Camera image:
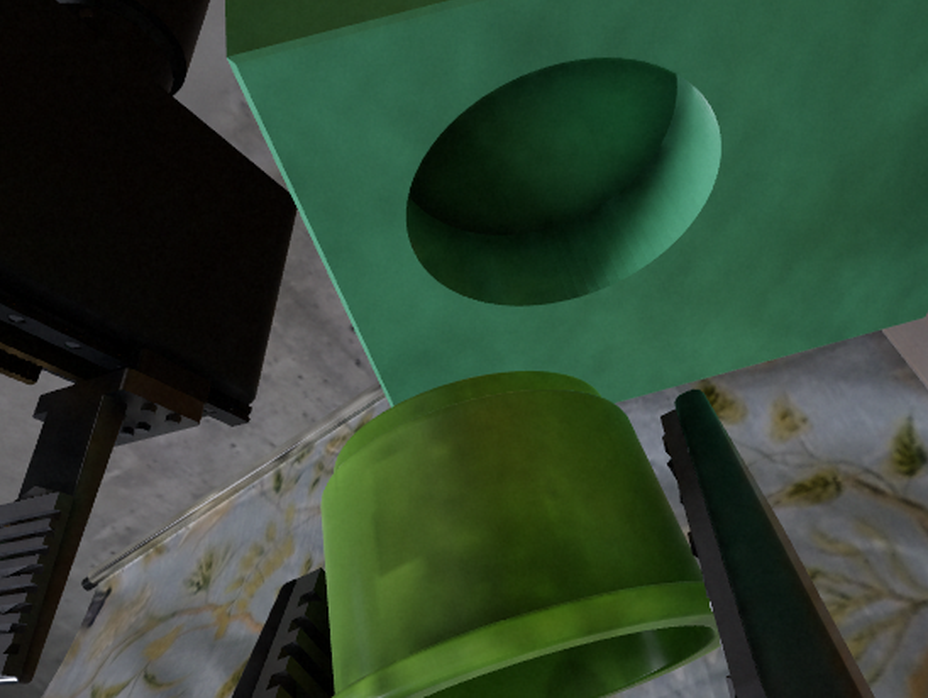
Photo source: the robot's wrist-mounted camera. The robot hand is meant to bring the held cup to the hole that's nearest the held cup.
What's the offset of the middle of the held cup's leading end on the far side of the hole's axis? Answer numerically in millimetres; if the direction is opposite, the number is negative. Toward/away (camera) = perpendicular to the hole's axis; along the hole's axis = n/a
12

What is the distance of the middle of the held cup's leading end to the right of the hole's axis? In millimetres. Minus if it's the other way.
-23

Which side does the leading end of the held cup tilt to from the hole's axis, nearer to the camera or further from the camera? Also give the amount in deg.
4° nearer
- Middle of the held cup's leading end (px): [472, 444]
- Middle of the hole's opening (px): [566, 200]
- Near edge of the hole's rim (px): [539, 69]
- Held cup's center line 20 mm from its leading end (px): [512, 592]
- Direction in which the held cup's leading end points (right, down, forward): [-0.25, -0.78, 0.57]
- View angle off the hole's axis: 47°
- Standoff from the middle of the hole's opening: 27 mm
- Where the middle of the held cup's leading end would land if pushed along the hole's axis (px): [436, 297]
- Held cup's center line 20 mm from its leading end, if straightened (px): [507, 590]
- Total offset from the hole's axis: 26 mm
